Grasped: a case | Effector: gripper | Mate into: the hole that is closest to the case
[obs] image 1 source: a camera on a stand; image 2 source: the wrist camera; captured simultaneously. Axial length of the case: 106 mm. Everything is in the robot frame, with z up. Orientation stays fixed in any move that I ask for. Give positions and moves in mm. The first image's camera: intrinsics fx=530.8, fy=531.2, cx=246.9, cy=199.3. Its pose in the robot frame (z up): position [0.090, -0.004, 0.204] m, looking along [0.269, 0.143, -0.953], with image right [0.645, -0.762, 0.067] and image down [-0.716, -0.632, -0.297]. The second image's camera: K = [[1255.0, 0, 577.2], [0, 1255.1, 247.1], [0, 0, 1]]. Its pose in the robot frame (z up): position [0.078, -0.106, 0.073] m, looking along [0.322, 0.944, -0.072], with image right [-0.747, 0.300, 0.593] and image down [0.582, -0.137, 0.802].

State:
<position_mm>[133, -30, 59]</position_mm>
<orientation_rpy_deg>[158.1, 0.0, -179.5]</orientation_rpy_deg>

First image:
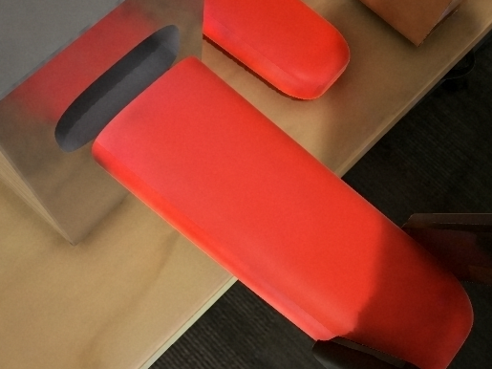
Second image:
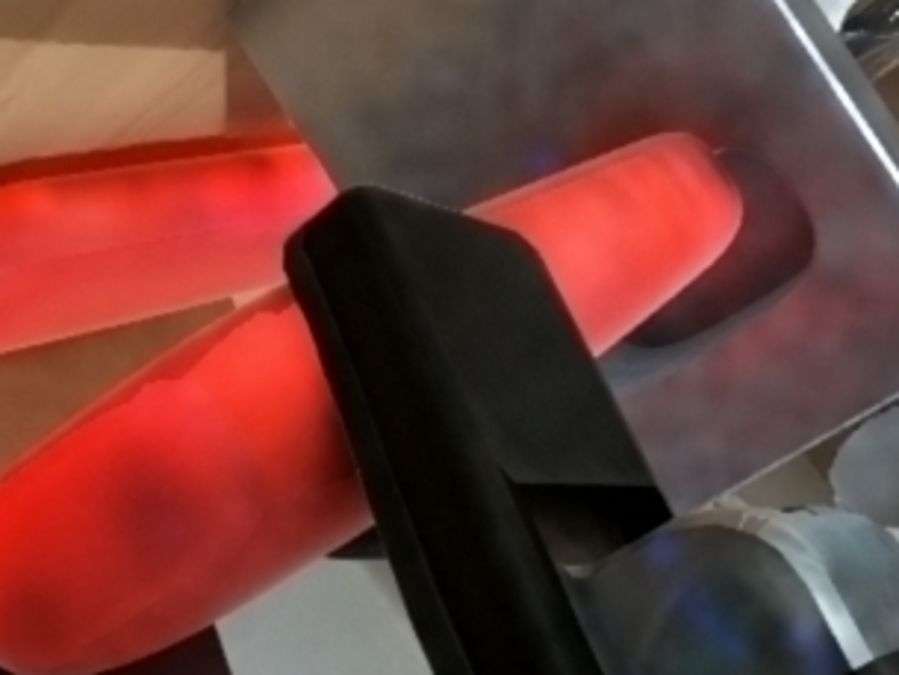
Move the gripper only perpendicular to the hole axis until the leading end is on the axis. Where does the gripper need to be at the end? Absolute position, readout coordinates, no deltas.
[131, -30, 67]
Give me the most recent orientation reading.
[158.1, 0.0, -179.5]
